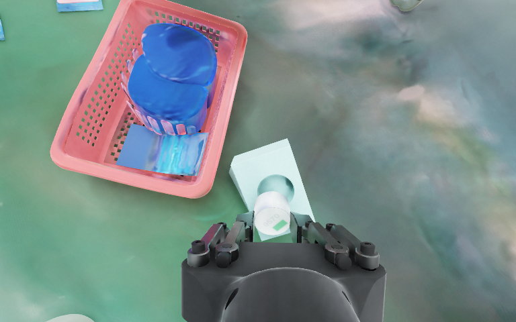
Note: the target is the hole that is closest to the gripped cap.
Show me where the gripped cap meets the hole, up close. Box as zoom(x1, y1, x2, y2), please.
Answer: zoom(220, 140, 320, 240)
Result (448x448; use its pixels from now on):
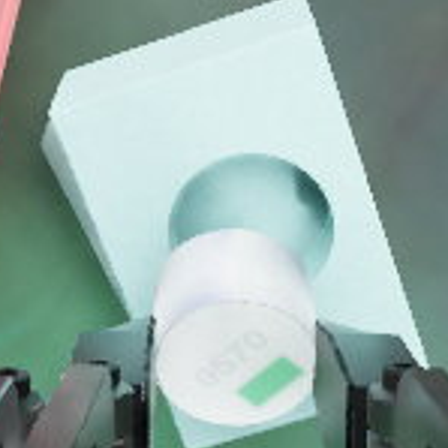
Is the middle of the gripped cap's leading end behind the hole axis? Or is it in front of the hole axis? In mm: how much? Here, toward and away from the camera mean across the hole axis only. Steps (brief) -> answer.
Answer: Leading end at (232, 292), hole at (250, 231)
Gap along the axis ≈ 6.9 mm
Pushed straight in, it lands at (231, 277)
Its miss has a component of 44.2 px away from the viewer
Scale that way ≈ 4.36 px/mm
Offset = 44.2 / 4.36 = 10.1 mm
So: 10.1 mm behind
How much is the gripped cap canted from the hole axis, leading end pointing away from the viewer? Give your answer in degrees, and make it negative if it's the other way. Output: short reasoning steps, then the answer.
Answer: Leading end at (232, 292)
20 mm back along its center line: (235, 359)
If it were straight, that would be at (234, 341)
The difference has a component of 18.9 px away from the viewer
At about 4.71 px/mm, that's 18.9 / 4.71 = 4.0 mm
Its back end leans asin(4.0 / 20) = 12° that way, so its leading end points toward the viewer
So: -12
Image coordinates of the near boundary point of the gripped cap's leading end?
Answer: (226, 227)
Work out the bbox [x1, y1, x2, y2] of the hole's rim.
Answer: [168, 153, 334, 306]
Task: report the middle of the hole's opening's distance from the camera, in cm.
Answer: 23.7 cm
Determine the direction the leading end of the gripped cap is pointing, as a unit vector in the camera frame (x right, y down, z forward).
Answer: [0.02, -0.48, 0.88]
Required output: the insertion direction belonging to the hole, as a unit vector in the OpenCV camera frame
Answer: [0.03, -0.30, 0.96]
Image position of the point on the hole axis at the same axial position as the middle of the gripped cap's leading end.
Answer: (252, 245)
